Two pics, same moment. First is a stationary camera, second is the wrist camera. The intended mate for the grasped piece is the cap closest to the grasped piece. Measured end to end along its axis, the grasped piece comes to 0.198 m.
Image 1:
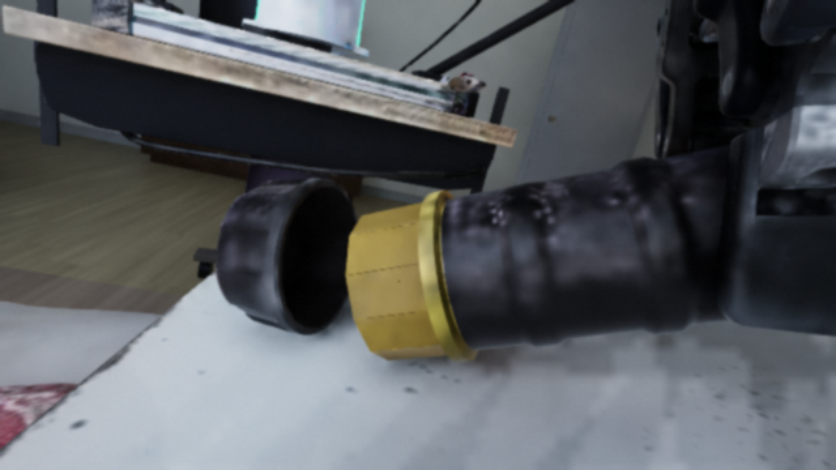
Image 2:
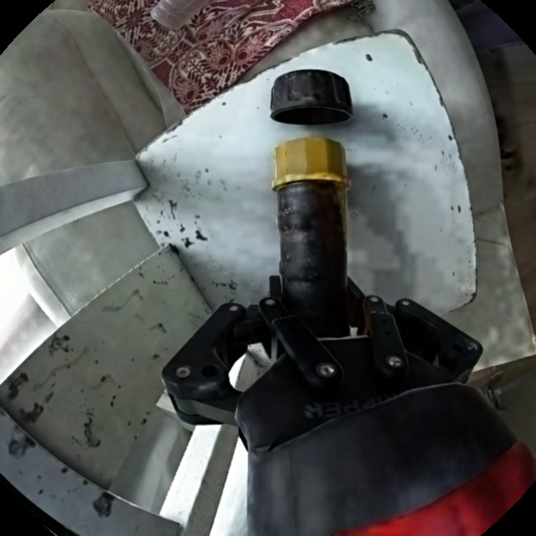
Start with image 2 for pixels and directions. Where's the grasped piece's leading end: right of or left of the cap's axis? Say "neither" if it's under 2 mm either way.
Left
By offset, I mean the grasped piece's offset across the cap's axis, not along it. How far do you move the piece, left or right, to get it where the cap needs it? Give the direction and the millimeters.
2.6 mm right
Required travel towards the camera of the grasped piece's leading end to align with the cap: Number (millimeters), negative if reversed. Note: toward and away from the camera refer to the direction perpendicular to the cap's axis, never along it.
5.9
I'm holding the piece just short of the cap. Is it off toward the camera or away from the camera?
It's off away from the camera.
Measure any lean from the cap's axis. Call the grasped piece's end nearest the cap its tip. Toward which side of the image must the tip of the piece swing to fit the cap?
Right
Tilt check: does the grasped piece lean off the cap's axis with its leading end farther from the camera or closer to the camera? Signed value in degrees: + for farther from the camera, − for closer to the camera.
15
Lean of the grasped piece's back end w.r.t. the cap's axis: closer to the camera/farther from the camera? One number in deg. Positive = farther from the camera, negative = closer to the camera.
-15
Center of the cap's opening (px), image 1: (325, 257)
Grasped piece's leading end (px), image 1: (382, 284)
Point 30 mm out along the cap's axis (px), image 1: (409, 267)
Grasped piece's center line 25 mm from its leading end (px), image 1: (458, 273)
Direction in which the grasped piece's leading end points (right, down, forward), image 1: [-0.93, 0.17, 0.32]
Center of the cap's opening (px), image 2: (311, 117)
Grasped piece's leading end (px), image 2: (309, 151)
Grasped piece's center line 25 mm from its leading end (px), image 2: (311, 187)
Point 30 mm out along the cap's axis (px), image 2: (313, 162)
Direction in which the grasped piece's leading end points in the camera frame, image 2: [-0.04, -0.99, -0.12]
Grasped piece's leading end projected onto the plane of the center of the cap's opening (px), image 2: (307, 119)
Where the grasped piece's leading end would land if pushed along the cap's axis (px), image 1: (321, 276)
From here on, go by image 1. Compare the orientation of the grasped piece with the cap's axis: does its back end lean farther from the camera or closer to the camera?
Closer
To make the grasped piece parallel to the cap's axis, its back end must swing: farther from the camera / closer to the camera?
Farther
